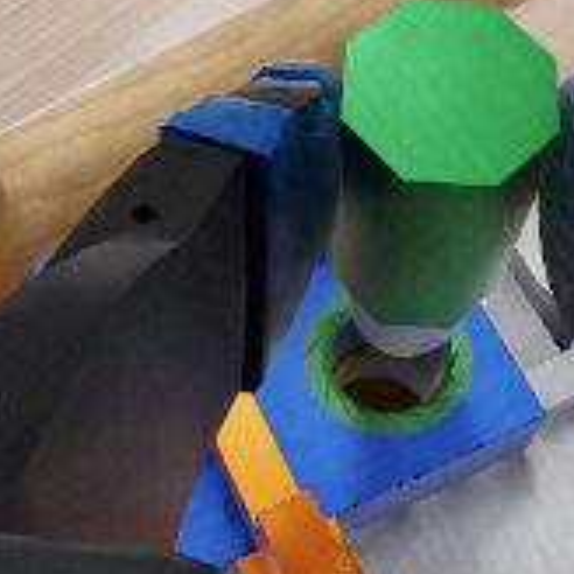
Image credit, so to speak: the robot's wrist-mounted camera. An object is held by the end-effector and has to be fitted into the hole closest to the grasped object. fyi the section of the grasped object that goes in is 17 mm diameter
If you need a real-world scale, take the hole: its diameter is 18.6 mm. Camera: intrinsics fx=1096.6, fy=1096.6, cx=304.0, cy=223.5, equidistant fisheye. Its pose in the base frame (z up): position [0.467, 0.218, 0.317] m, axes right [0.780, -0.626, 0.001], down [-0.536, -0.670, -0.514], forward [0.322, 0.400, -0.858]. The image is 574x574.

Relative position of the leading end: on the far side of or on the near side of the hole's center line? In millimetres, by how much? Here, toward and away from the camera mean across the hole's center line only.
Far side, 3 mm

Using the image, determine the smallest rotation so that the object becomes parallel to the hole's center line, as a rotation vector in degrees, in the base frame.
[-4, 4, 0]

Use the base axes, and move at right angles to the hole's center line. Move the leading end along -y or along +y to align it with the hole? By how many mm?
-y, 1 mm

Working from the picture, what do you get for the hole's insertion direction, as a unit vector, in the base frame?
[0.00, 0.00, -1.00]

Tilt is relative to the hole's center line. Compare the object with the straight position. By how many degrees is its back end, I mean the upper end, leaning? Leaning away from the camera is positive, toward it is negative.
-5.6°

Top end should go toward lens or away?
away
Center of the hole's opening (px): (388, 355)
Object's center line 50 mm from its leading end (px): (437, 152)
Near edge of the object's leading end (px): (395, 358)
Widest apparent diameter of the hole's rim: 124 px
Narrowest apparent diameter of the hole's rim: 112 px
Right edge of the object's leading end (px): (452, 321)
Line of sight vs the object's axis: 21.1°
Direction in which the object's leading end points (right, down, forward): [0.01, 0.43, 0.90]
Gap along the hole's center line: 10 mm
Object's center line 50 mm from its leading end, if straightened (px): (438, 115)
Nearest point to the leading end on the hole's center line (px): (393, 329)
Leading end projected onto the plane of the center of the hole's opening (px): (399, 339)
